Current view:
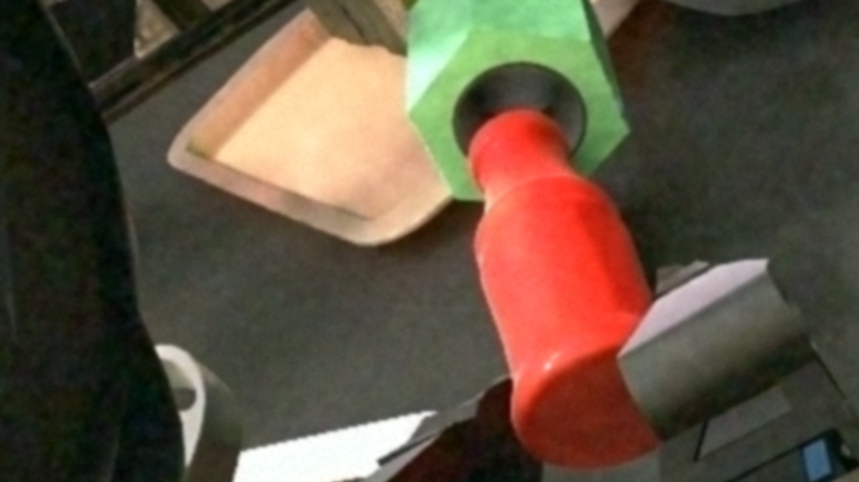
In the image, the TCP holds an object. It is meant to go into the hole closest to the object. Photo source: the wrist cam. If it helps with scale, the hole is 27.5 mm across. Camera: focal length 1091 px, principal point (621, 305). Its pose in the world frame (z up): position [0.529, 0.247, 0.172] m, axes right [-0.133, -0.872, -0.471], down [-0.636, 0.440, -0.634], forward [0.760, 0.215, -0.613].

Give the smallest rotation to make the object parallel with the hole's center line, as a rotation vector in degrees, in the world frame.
[0, 8, -5]
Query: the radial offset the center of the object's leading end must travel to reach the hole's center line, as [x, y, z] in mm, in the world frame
[0.0, -1.5, -0.2]
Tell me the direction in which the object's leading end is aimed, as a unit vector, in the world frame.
[0.99, 0.09, 0.13]
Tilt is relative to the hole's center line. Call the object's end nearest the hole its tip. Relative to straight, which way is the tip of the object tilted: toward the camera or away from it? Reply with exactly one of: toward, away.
toward
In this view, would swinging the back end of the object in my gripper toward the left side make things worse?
No
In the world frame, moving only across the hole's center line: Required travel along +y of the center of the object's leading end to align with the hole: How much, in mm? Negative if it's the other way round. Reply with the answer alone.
-1.5
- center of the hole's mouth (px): (520, 123)
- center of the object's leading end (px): (516, 149)
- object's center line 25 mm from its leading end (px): (542, 222)
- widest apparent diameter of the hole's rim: 125 px
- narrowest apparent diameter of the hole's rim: 109 px
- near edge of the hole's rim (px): (513, 66)
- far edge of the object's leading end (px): (521, 188)
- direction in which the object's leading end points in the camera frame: [-0.27, -0.67, 0.69]
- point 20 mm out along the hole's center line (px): (526, 172)
